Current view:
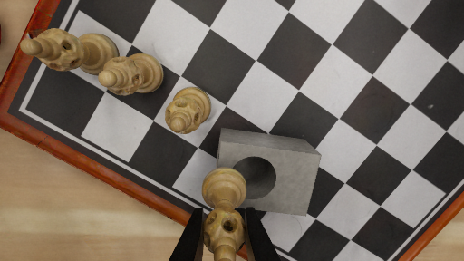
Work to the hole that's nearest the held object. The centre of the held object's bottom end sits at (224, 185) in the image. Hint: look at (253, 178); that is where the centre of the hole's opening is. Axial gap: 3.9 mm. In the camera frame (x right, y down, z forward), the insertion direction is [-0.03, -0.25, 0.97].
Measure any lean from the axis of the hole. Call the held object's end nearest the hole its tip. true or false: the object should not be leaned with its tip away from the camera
false
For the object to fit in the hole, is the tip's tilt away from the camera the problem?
No
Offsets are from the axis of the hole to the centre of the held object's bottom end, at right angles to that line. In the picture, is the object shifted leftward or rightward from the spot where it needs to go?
It's shifted leftward.
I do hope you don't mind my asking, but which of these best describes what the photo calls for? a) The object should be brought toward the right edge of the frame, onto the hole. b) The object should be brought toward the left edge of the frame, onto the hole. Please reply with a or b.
a
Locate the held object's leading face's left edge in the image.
(203, 187)
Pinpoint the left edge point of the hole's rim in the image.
(229, 181)
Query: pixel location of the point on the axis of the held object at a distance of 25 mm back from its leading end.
(223, 209)
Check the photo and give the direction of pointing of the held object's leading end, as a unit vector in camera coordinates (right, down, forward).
[-0.02, -0.33, 0.95]
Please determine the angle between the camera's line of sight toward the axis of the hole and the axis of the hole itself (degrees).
26
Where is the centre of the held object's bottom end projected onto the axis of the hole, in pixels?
(253, 181)
